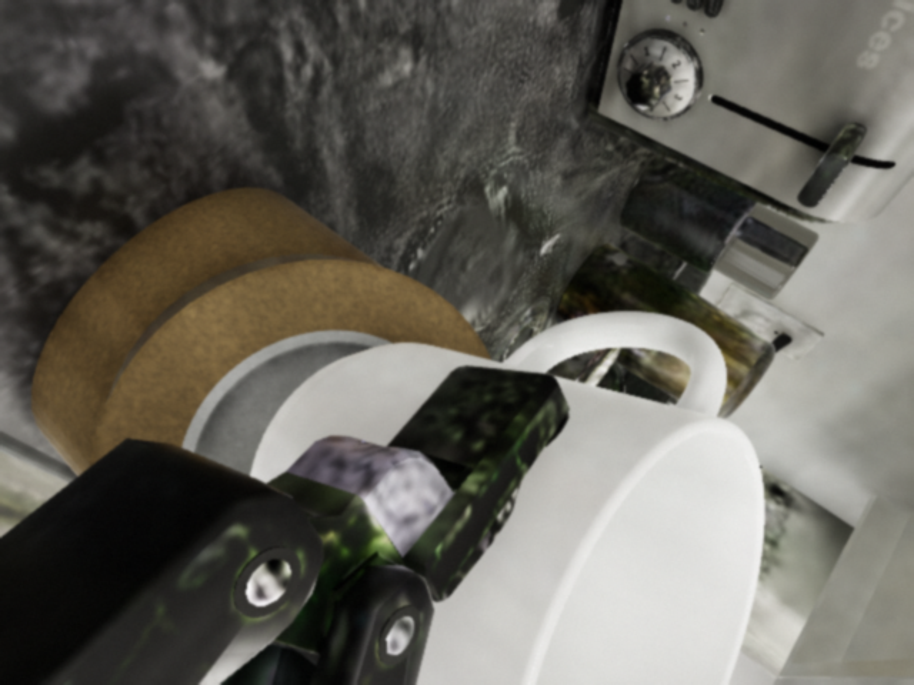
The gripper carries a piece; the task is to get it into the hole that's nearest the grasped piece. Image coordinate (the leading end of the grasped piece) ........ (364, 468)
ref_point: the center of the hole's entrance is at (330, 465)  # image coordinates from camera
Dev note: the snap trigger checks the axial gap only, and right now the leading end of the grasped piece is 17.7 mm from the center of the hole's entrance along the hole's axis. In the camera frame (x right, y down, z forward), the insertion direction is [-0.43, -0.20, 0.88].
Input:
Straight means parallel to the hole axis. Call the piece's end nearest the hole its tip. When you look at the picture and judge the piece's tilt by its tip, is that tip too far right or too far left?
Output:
The tip is too far left.

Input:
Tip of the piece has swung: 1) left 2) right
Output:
1

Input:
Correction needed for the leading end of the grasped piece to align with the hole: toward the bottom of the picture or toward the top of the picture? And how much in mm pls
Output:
down, 5.4 mm

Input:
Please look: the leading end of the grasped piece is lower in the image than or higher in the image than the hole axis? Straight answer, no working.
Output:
higher

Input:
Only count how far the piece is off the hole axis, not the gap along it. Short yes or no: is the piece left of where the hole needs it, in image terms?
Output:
No

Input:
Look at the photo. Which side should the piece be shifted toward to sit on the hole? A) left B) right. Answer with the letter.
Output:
A
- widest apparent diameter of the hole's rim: 265 px
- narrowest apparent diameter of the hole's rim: 227 px
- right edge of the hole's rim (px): (445, 444)
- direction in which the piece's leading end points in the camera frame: [-0.67, -0.17, 0.72]
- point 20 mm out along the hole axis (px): (347, 493)
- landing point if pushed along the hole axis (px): (347, 445)
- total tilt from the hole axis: 16 degrees
